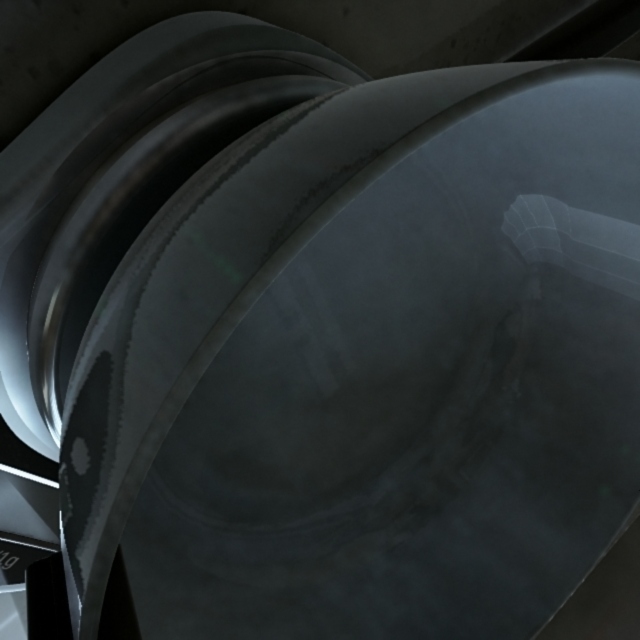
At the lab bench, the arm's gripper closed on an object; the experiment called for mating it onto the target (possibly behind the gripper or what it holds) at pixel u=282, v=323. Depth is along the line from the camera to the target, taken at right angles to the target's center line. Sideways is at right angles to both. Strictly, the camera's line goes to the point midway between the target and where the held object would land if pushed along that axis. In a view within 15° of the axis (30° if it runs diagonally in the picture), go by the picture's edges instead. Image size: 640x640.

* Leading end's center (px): [327, 357]
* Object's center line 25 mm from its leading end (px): [377, 397]
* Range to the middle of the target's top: 17.8 cm
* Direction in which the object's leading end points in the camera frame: [-0.54, -0.41, 0.73]
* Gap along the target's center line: 14.4 mm
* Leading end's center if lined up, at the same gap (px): [310, 347]
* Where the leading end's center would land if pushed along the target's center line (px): [299, 333]
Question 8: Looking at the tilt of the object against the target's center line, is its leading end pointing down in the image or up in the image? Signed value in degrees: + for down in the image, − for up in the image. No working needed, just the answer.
0.6
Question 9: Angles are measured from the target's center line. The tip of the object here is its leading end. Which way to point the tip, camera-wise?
Toward the camera.
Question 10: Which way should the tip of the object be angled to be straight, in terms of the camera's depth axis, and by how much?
Toward the camera, 10.2°
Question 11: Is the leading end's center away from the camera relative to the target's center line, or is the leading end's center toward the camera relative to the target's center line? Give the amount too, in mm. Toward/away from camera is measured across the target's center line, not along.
10.1 mm away
